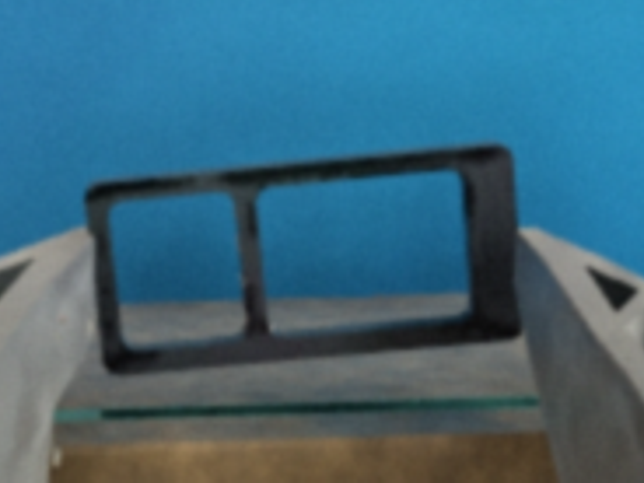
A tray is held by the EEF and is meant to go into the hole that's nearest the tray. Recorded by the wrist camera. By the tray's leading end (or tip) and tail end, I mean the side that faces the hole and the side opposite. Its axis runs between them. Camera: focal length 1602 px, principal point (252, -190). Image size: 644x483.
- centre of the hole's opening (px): (317, 408)
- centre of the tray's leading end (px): (316, 354)
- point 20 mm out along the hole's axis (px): (306, 130)
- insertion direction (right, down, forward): [0.04, 0.99, -0.11]
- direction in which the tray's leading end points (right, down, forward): [0.05, 1.00, 0.06]
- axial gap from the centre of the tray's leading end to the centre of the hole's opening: 4.4 mm
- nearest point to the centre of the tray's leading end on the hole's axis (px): (315, 346)
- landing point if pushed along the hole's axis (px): (318, 417)
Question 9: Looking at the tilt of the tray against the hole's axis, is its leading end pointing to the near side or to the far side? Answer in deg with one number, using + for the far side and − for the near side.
10
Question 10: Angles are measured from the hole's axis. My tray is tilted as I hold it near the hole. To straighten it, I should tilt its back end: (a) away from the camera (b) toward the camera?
a
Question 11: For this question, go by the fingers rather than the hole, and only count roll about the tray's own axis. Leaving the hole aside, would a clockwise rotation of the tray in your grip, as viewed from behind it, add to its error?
No
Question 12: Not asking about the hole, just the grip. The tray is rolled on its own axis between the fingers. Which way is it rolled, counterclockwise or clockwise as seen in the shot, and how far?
Counterclockwise, 9°
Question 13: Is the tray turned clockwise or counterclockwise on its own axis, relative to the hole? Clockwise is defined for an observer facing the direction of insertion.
counterclockwise
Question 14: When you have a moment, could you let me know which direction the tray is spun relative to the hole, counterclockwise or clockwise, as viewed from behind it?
Counterclockwise
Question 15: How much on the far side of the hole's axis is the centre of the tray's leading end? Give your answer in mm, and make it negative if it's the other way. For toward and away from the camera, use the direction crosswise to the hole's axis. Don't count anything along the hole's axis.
-2.6
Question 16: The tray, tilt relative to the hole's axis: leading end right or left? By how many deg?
0°
